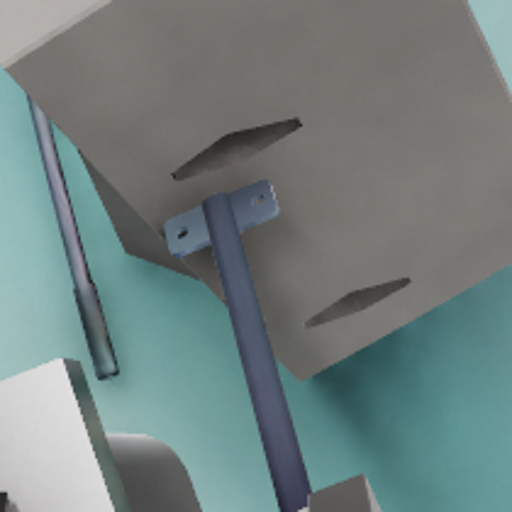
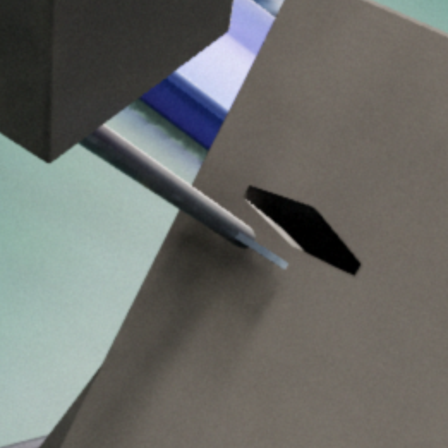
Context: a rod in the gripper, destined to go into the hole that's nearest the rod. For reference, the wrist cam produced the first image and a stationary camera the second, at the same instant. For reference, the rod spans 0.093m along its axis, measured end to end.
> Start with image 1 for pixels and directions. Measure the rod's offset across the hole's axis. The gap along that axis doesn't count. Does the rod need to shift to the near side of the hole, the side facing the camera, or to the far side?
near

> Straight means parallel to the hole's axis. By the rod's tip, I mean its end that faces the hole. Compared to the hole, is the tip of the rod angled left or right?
Right.

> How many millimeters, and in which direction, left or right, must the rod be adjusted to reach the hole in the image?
5.8 mm, right
